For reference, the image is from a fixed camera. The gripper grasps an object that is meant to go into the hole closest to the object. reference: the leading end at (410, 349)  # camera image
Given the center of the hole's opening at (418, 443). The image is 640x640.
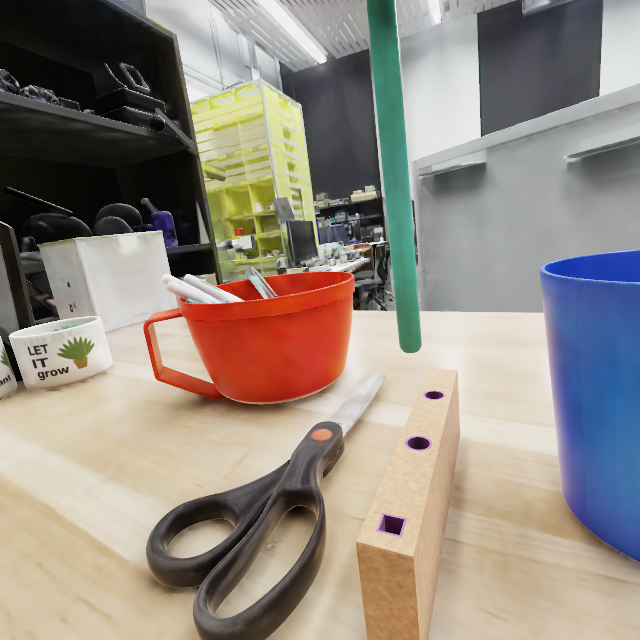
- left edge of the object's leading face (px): (399, 350)
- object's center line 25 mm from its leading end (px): (404, 277)
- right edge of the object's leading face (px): (422, 349)
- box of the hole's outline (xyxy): [407, 437, 429, 449]
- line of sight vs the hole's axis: 57°
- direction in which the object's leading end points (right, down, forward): [0.15, 0.95, 0.29]
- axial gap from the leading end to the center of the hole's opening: 37.1 mm
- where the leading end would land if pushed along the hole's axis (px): (417, 447)

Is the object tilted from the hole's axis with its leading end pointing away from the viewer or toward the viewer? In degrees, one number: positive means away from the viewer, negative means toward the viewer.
4

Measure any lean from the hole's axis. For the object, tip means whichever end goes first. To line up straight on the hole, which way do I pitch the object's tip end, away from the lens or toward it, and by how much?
Toward the lens, 4°

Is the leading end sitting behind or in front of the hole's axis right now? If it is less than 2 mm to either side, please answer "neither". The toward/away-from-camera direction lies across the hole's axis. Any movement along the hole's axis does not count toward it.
in front

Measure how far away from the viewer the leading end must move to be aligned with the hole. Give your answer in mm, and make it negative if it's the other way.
2.8

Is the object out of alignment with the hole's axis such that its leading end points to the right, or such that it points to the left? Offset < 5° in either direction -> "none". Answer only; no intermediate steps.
none
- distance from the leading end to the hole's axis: 2.8 mm
